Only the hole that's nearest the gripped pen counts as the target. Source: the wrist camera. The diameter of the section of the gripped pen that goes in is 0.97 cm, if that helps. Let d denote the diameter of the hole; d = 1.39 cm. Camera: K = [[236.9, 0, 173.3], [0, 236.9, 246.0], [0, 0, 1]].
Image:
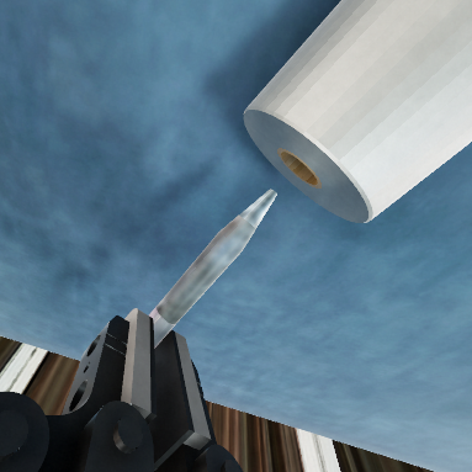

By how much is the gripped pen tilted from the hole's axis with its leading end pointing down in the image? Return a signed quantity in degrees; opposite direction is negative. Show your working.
Leading end at (273, 191)
50 mm back along its center line: (174, 305)
If it were straight, that would be at (169, 290)
The difference has a component of 13.7 px down in the image
At about 2.77 px/mm, that's 13.7 / 2.77 = 4.9 mm
Its rear end leans asin(4.9 / 50) = 6° that way, so its leading end points up in the image
Answer: -6

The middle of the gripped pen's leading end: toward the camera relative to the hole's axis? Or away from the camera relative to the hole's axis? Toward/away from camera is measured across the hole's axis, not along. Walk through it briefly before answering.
Leading end at (273, 191), hole at (298, 168)
Gap along the axis ≈ 8.9 mm
Pushed straight in, it lands at (296, 169)
Its miss has a component of 1.9 px away from the camera
Scale that way ≈ 0.87 px/mm
Offset = 1.9 / 0.87 = 2.2 mm
Answer: away

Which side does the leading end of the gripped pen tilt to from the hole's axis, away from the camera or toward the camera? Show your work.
If it were straight, the gripped pen would be seen about 83° from end-on
It's seen about 76° from end-on
Its rear end leans 83 - 76 = 7° toward the camera, so its leading end points away from the camera
Answer: away

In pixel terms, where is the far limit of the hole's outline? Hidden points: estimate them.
(294, 172)

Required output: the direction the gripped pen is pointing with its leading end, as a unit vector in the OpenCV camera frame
[0.63, -0.76, -0.17]

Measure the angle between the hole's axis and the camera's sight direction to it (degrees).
77

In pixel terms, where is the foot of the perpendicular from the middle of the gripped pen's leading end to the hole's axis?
(274, 191)

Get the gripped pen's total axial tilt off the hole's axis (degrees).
9
